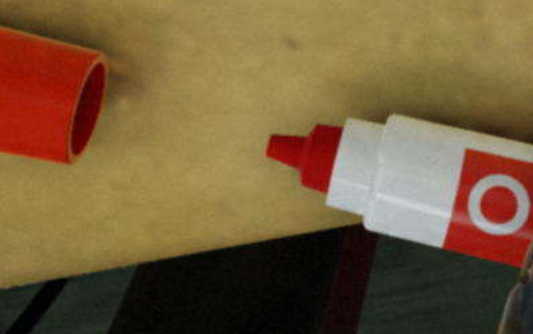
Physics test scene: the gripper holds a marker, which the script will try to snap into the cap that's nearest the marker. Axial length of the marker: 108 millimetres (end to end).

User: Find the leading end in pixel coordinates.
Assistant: x=268, y=145
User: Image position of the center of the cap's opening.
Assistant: x=88, y=108
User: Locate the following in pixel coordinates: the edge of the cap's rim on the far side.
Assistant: x=99, y=111
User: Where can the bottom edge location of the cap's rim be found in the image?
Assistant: x=75, y=155
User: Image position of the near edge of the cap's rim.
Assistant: x=76, y=106
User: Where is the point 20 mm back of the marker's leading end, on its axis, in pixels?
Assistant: x=405, y=177
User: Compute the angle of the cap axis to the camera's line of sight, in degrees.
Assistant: 76.2
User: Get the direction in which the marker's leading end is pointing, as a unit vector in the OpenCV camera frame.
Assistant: [-0.97, -0.23, -0.01]
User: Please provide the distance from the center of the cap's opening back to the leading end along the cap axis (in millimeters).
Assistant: 27
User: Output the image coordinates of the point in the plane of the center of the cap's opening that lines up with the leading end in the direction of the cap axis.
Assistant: x=85, y=105
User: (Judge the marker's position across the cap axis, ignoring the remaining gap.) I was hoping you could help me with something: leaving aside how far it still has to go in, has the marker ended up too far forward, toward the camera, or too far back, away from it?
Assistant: forward
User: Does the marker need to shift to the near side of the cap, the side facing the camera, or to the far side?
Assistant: far
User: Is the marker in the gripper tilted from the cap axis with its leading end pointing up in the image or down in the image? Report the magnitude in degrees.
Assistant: 0.9 degrees up
